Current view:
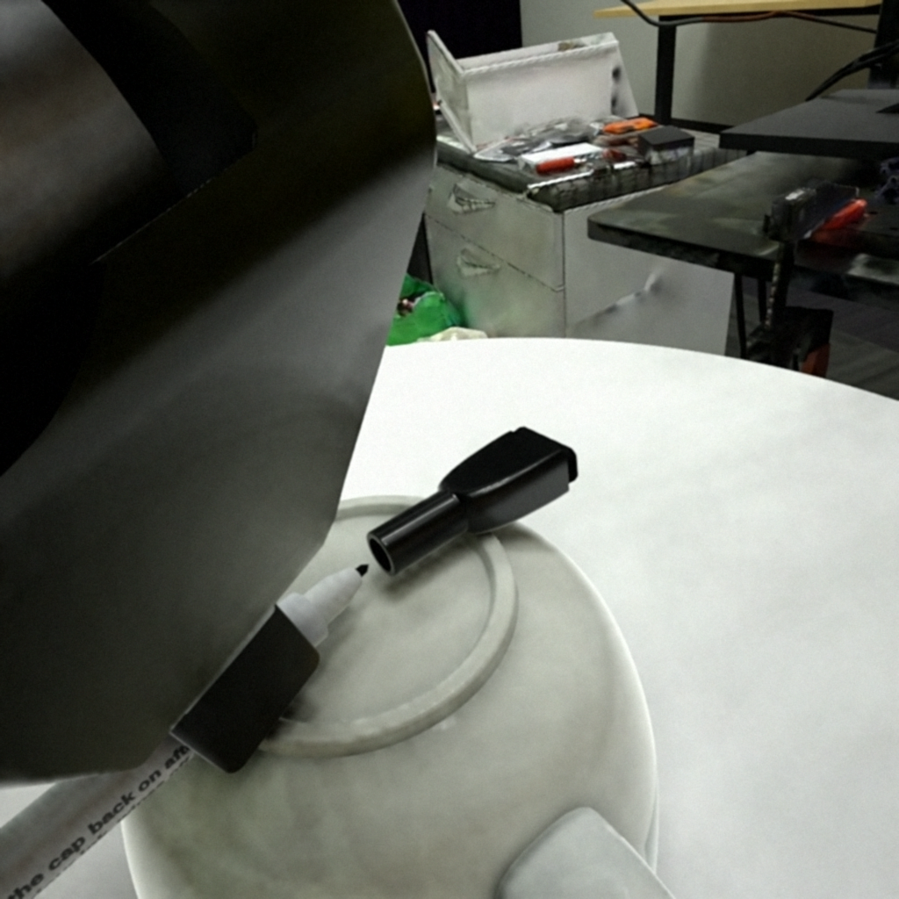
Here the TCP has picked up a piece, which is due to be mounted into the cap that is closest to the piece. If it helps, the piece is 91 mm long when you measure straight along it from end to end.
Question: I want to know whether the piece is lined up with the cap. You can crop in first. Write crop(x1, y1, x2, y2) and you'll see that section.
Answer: crop(270, 510, 410, 650)
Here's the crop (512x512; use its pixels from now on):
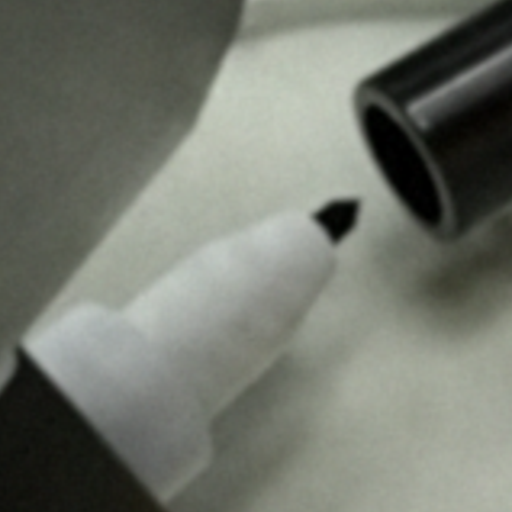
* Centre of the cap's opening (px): (403, 164)
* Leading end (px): (362, 197)
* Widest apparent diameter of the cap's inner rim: 138 px
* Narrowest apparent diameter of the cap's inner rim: 42 px
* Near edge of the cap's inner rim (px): (421, 152)
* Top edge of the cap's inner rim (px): (367, 104)
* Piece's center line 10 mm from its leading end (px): (226, 312)
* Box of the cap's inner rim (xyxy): [363, 103, 443, 224]
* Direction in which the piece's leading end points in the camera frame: [0.61, -0.47, 0.64]
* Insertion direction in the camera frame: [0.78, -0.43, 0.45]
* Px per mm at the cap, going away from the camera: 5.7
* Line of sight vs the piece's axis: 62°
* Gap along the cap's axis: 2.8 mm
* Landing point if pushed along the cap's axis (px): (405, 170)
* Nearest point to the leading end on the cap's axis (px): (359, 190)
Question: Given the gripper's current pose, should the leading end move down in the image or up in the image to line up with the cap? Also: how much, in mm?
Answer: 0.4 mm up
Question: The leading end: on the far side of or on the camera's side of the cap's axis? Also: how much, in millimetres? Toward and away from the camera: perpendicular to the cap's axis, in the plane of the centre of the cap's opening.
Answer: 0.2 mm to the far side
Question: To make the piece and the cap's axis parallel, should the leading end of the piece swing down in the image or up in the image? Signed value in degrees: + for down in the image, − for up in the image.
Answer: +8
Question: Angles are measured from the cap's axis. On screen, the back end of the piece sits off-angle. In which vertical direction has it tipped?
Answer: Down
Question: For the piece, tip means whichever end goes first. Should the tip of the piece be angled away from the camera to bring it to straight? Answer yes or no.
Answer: no
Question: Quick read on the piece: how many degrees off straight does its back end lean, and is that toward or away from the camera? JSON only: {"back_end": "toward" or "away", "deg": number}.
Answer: {"back_end": "toward", "deg": 12}
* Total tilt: 15°
